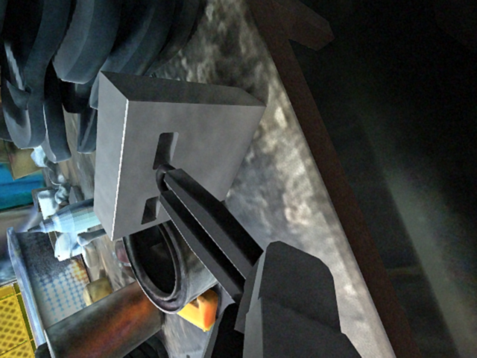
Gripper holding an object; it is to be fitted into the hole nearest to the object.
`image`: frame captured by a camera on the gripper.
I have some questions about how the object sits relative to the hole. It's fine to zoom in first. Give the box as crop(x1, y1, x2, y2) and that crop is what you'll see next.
crop(50, 30, 280, 260)
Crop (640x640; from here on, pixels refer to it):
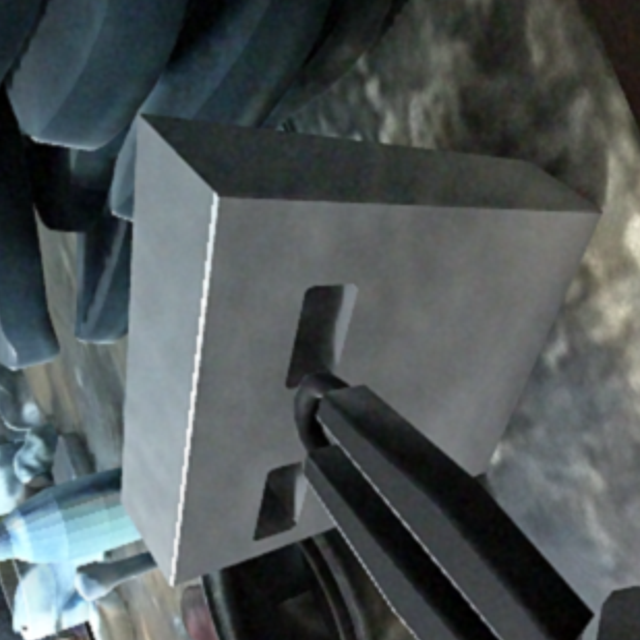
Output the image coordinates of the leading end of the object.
(300, 390)
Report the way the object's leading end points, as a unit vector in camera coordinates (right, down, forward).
[-0.66, -0.61, 0.44]
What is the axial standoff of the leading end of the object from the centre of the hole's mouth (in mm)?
12.9
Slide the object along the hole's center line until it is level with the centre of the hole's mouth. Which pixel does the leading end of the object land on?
(259, 342)
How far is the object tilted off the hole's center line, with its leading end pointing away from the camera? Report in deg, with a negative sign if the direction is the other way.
-0.2
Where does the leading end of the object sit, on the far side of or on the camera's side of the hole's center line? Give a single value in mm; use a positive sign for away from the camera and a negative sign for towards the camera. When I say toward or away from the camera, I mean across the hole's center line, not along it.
-7.9
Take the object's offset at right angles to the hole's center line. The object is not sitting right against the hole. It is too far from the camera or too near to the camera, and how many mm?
Too near to the camera, by 7.9 mm.
